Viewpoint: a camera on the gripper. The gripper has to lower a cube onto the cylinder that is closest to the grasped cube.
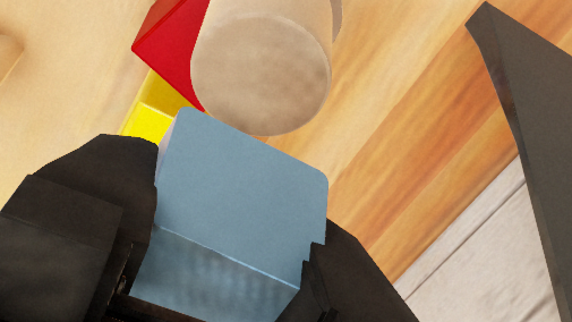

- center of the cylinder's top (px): (260, 80)
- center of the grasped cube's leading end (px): (222, 187)
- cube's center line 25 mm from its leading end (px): (200, 290)
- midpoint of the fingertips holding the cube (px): (211, 230)
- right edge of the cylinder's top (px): (329, 95)
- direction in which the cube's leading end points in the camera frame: [0.09, -0.70, 0.71]
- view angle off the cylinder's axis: 30°
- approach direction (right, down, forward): [0.07, -0.63, 0.77]
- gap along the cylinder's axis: 19.0 mm
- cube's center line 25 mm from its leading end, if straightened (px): (202, 280)
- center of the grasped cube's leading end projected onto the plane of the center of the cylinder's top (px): (234, 132)
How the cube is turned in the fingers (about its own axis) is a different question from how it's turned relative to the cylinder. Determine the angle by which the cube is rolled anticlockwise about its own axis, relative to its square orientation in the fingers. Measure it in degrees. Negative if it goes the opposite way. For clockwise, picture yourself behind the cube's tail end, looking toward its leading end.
-6
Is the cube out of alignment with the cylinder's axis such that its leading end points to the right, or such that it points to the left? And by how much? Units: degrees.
0°
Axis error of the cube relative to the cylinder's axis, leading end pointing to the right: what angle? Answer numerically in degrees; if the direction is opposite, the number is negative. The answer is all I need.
0
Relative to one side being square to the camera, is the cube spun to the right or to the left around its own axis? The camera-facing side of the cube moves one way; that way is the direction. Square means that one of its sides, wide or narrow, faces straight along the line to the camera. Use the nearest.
right
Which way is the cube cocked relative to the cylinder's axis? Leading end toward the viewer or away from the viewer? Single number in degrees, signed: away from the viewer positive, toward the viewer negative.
-6
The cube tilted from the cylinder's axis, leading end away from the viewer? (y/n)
no
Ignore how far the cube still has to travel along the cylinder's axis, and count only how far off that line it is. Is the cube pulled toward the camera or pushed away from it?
pushed
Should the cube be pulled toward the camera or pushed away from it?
pulled
